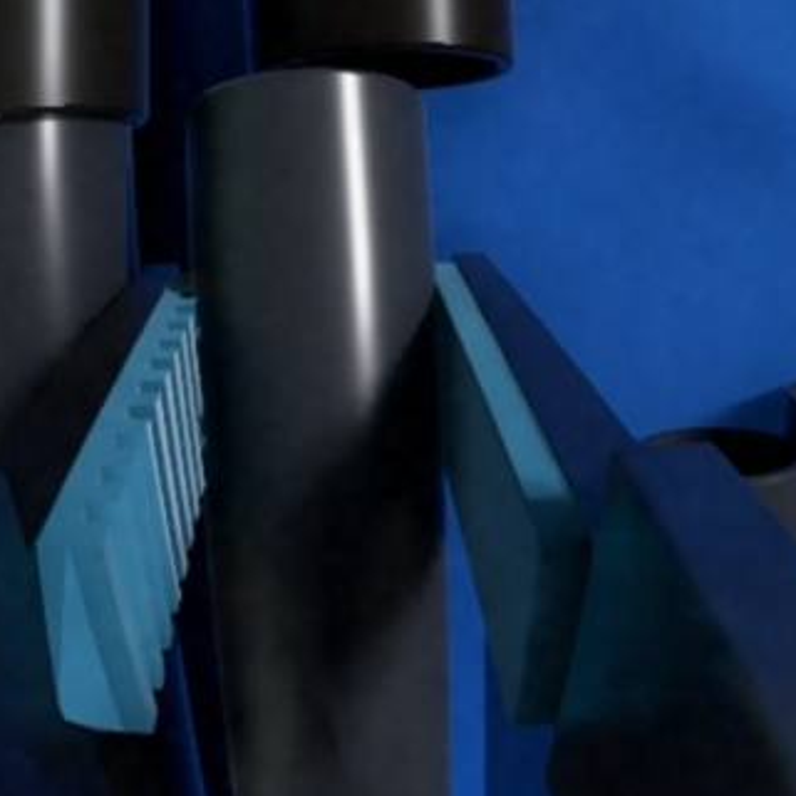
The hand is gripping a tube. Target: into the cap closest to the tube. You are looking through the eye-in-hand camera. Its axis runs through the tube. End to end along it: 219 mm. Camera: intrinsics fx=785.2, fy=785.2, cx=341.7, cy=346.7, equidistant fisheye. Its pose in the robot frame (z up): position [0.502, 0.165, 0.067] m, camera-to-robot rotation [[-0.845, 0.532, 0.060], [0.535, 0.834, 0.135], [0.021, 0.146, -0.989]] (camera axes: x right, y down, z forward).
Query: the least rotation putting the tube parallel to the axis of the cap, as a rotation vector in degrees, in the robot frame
[-7, 4, 0]

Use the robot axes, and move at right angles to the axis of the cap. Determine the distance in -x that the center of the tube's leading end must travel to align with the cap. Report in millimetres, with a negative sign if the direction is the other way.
7.4

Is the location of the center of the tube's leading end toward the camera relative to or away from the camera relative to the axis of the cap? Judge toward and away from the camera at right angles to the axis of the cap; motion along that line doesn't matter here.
Toward

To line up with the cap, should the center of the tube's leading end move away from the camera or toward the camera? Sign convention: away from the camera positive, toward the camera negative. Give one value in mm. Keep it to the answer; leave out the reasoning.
3.5

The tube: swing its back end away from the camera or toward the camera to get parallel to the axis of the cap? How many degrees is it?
Away, 9 degrees

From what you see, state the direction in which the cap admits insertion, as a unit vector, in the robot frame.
[-0.49, -0.87, 0.01]

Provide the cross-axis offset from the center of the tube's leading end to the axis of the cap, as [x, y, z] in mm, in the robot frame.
[-7.4, 4.2, -3.2]
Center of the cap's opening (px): (382, 72)
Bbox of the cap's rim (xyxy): [267, 47, 499, 91]
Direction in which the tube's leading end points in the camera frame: [-0.05, -1.00, -0.01]
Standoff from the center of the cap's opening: 3.9 mm
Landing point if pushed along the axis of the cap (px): (303, 70)
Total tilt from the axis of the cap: 9 degrees
